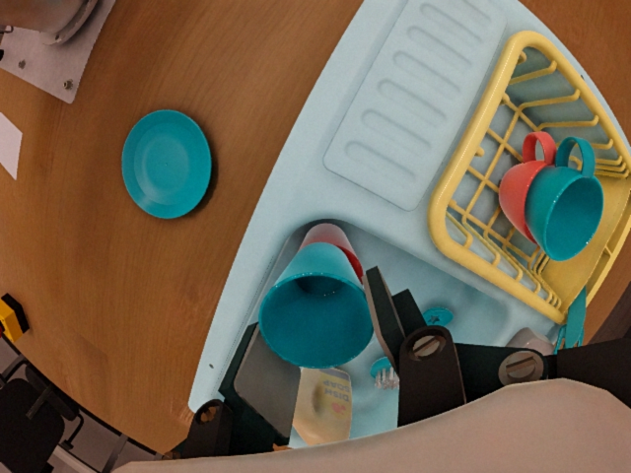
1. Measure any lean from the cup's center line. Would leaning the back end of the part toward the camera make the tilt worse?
Yes
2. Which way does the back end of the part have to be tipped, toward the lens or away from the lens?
Away from the lens
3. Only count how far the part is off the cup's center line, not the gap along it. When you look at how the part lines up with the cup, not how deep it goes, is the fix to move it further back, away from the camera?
Yes
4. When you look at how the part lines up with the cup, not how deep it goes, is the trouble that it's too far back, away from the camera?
No
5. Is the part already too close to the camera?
Yes
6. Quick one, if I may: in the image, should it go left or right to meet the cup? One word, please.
right
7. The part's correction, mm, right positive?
3 mm
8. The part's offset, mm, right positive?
-3 mm
